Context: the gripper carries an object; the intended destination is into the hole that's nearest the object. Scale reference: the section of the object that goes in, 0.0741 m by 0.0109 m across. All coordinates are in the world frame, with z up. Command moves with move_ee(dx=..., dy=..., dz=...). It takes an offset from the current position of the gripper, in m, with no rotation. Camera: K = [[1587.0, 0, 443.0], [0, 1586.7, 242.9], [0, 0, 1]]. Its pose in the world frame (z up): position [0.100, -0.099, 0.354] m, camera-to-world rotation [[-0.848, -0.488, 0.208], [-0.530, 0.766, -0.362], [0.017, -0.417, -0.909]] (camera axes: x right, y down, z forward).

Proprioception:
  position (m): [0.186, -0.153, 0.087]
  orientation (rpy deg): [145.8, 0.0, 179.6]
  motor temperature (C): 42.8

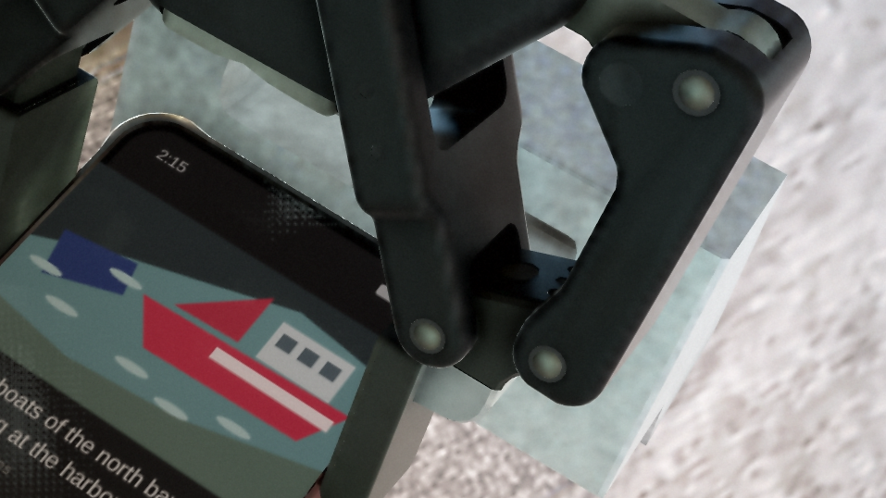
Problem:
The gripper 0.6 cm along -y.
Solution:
move_ee(dx=0.000, dy=-0.006, dz=0.000)
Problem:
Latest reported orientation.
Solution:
[145.8, 0.0, 179.6]
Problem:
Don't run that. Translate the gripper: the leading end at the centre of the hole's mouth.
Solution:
move_ee(dx=-0.008, dy=-0.016, dz=-0.007)
